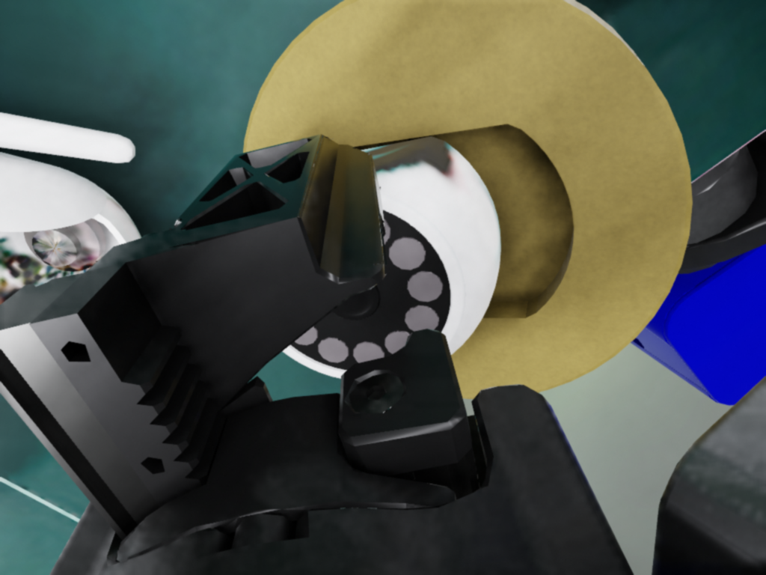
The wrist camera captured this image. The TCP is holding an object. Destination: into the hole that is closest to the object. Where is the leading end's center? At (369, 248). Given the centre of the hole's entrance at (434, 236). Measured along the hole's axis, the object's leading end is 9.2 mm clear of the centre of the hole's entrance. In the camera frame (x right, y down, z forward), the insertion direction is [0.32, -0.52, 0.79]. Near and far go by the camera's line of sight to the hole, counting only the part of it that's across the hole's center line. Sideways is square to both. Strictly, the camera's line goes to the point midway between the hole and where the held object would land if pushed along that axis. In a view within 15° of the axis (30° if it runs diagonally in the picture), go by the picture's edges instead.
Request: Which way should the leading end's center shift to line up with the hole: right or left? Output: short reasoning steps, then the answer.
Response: Leading end at (369, 248), hole at (434, 236)
Gap along the axis ≈ 9.2 mm
Pushed straight in, it lands at (378, 235)
Its miss has a component of 47.0 px left
Scale that way ≈ 3.05 px/mm
Offset = 47.0 / 3.05 = 15.4 mm
=> Right

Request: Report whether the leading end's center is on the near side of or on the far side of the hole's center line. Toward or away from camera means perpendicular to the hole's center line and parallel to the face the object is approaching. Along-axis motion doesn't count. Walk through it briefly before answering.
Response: Leading end at (369, 248), hole at (434, 236)
Gap along the axis ≈ 9.2 mm
Pushed straight in, it lands at (378, 235)
Its miss has a component of 30.0 px to the far side
Scale that way ≈ 2.63 px/mm
Offset = 30.0 / 2.63 = 11.4 mm
=> Far side

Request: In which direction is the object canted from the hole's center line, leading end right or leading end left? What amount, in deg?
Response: Left, 8 deg

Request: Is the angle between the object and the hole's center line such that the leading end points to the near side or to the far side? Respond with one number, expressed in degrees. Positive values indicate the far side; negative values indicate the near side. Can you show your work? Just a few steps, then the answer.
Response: Leading end at (369, 248)
20 mm back along its center line: (357, 279)
If it were straight, that would be at (344, 279)
The difference has a component of 6.3 px to the near side
At about 2.73 px/mm, that's 6.3 / 2.73 = 2.3 mm
Its rear end leans asin(2.3 / 20) = 7° that way, so its leading end points to the far side
=> 7

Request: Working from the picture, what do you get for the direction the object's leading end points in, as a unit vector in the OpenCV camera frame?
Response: [0.14, -0.51, 0.85]
